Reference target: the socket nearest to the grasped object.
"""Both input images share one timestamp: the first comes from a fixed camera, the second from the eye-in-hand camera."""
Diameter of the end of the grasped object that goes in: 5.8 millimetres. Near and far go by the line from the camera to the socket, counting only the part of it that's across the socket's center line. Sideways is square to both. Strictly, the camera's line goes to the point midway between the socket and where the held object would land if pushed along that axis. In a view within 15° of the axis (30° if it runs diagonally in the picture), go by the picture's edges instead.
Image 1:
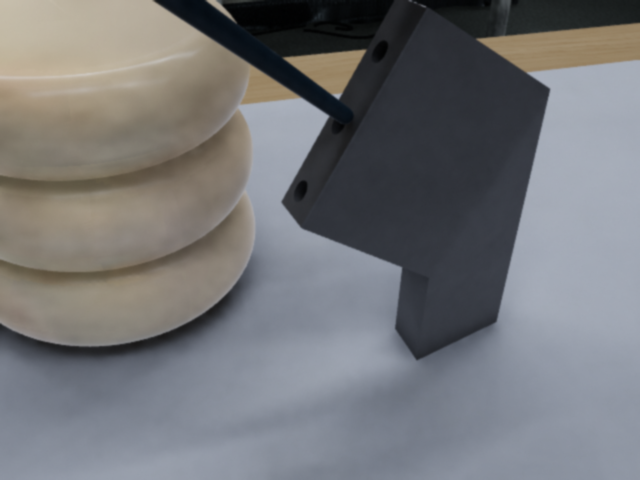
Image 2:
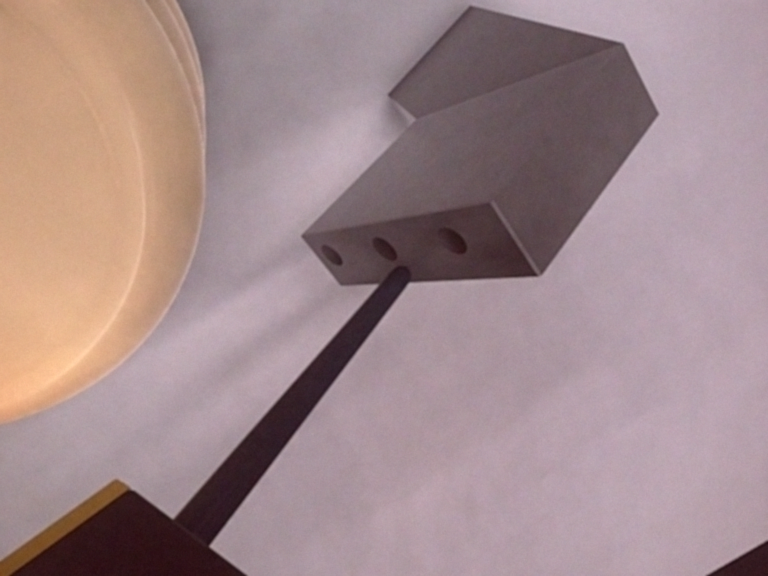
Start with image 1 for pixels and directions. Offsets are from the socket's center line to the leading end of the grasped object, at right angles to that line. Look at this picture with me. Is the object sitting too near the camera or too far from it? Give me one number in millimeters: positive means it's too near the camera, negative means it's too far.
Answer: +5.8 mm
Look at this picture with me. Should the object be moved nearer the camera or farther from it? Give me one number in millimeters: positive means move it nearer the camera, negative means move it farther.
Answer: -5.8 mm
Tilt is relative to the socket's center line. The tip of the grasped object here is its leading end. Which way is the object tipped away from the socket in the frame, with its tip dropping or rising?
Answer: dropping
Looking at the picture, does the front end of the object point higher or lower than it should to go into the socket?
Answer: lower
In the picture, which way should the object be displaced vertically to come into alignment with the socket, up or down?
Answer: Down
